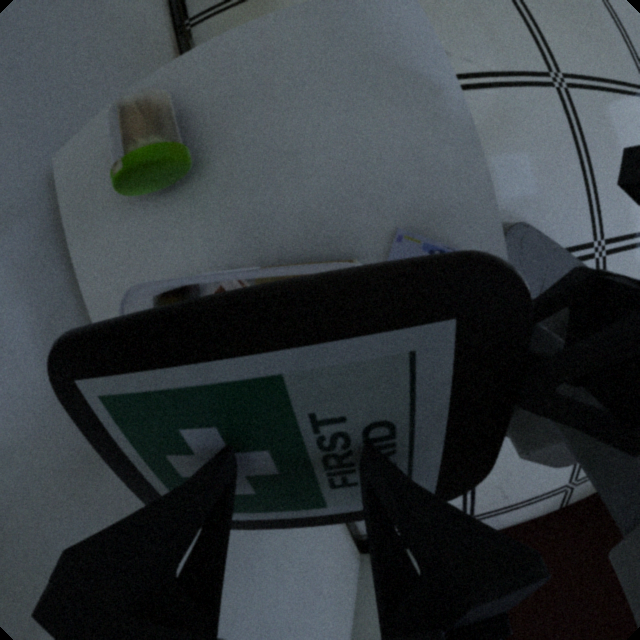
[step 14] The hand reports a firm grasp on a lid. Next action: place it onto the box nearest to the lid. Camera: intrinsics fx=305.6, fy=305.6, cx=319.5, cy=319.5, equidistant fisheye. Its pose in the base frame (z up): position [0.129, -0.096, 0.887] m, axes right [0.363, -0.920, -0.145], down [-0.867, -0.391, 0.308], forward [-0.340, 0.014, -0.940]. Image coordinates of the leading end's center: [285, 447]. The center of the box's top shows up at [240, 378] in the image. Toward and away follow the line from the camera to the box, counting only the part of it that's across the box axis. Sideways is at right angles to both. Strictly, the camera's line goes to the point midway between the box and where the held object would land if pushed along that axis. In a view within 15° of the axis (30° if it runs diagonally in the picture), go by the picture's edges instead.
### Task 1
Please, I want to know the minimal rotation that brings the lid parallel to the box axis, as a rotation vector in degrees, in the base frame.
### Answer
[-13, 4, 0]
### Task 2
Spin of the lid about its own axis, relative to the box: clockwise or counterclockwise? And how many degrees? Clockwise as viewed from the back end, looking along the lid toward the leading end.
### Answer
counterclockwise, 5°
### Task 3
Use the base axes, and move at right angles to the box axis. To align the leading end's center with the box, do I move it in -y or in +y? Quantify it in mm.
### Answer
+y, 38.8 mm
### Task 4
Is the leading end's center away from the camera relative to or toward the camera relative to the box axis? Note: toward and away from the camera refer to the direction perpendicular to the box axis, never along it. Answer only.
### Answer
toward
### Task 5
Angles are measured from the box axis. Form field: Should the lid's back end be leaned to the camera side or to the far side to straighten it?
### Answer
The back end should be leaned 3° to the camera side.
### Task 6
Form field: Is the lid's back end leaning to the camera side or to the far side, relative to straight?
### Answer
The back end leans 3° to the far side.
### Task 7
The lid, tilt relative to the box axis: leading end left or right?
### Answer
left
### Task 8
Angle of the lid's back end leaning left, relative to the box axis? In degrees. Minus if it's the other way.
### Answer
-13
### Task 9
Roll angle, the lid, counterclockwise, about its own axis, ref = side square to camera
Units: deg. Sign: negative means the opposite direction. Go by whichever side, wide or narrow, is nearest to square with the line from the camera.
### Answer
+16
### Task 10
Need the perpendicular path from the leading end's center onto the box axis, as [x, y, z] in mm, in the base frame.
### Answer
[-23.4, 38.8, 0.0]
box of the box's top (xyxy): [109, 259, 393, 460]
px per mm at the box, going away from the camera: 1.3
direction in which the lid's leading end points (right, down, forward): [-0.04, -0.45, 0.89]
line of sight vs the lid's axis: 51°
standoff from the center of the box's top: 62.7 mm
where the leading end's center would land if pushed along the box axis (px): [312, 373]
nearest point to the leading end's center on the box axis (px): [190, 442]
